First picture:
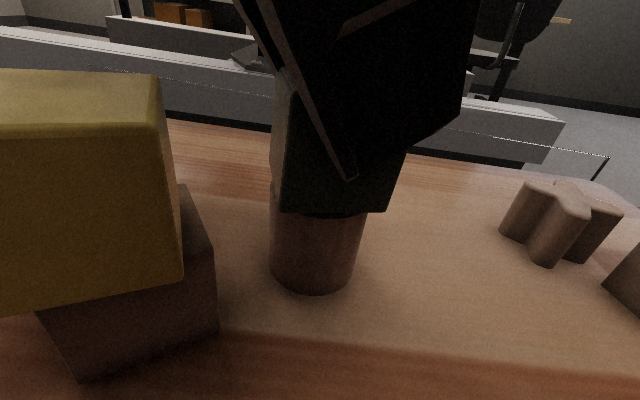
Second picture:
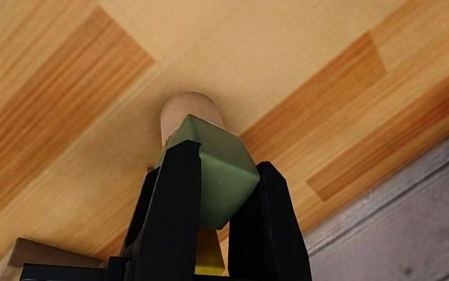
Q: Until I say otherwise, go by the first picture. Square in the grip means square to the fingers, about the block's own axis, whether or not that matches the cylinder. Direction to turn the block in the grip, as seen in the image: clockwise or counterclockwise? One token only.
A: counterclockwise
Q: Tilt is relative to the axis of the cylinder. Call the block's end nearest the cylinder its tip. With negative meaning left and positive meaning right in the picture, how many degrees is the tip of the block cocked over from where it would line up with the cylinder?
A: -2°
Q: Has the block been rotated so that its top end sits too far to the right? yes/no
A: yes
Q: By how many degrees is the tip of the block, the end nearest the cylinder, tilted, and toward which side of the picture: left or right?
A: 2° to the left
